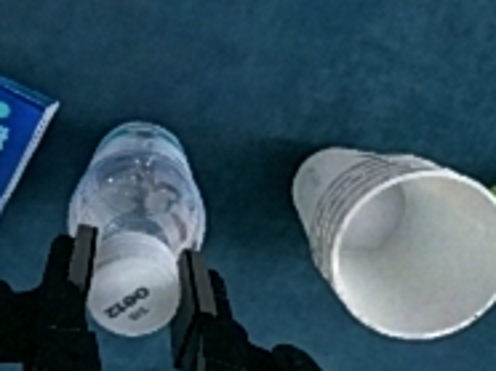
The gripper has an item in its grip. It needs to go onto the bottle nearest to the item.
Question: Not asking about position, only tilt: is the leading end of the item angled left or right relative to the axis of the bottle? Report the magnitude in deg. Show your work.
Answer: Leading end at (132, 270)
10 mm back along its center line: (132, 287)
If it were straight, that would be at (131, 282)
The difference has a component of 1.0 px right
At about 3.1 px/mm, that's 1.0 / 3.1 = 0.3 mm
Its rear end leans asin(0.3 / 10) = 2° that way, so its leading end points left
Final answer: 2° left
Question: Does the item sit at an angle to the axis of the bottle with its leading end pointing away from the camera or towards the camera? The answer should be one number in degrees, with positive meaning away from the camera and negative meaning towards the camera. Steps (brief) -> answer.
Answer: Leading end at (132, 270)
10 mm back along its center line: (132, 287)
If it were straight, that would be at (131, 282)
The difference has a component of 5.5 px away from the camera
At about 2.89 px/mm, that's 5.5 / 2.89 = 1.9 mm
Its rear end leans asin(1.9 / 10) = 11° that way, so its leading end points towards the camera
Final answer: -11
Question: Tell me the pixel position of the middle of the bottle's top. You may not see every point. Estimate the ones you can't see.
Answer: (133, 260)
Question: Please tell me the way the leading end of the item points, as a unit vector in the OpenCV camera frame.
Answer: [0.02, -0.41, 0.91]
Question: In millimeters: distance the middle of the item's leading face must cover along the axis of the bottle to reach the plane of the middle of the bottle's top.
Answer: Unclear at this size: about 0 to 22 mm. A closer look would help.
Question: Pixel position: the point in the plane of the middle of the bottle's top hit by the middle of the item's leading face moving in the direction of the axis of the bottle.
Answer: (132, 261)
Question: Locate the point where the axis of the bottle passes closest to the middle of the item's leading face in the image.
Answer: (133, 269)
